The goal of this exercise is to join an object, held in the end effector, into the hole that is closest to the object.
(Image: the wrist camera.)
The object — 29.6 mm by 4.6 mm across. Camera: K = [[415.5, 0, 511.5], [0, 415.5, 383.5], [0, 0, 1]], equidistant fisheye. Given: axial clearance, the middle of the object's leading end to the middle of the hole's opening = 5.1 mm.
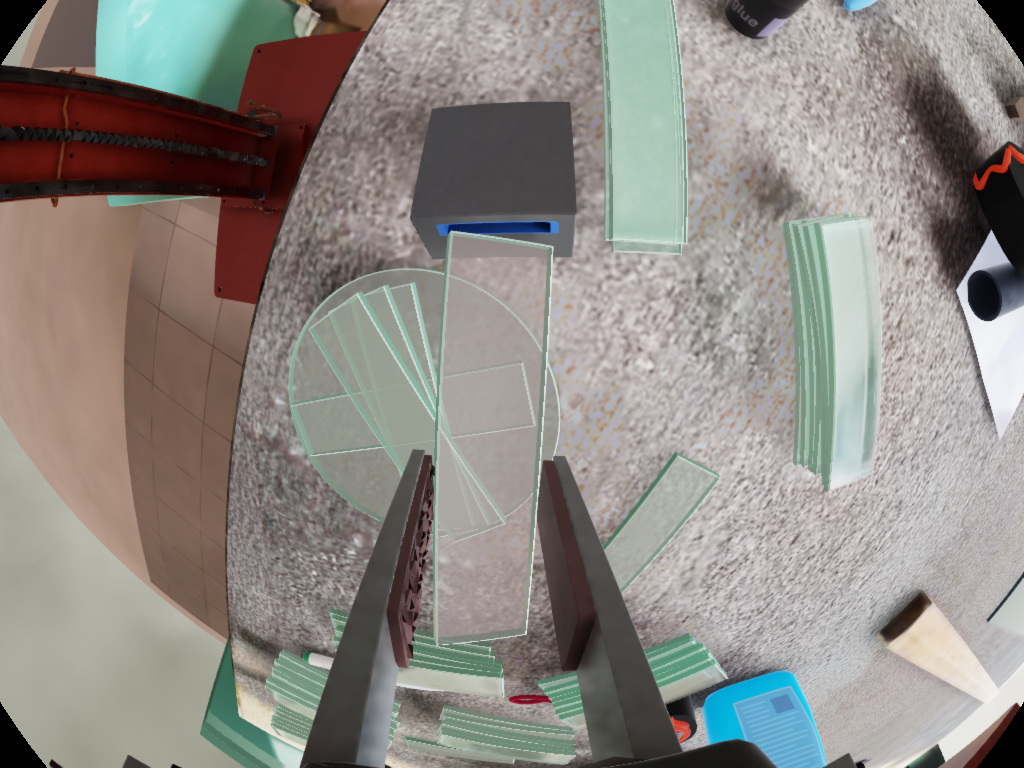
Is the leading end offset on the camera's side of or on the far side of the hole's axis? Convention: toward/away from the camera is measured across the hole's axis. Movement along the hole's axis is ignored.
Camera's side
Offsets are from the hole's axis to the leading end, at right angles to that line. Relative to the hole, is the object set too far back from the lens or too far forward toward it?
Too far forward toward the lens, 1.9 mm.
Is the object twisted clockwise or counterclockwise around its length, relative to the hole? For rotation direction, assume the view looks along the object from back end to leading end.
Clockwise
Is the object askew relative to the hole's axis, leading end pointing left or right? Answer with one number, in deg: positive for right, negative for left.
1
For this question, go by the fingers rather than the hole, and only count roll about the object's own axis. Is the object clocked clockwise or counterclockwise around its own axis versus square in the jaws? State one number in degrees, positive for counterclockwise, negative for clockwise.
-15
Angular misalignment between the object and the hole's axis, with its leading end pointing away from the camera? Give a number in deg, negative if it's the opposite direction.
-14
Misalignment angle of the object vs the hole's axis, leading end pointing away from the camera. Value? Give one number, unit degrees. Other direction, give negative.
-14
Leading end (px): (501, 239)
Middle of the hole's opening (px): (497, 227)
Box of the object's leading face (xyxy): [447, 230, 554, 249]
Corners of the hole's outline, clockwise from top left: (443, 224), (550, 222), (550, 232), (447, 234)
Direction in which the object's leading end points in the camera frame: [0.06, -1.00, -0.04]
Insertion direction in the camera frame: [0.04, -0.98, 0.20]
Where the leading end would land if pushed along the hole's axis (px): (502, 224)
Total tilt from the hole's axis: 14°
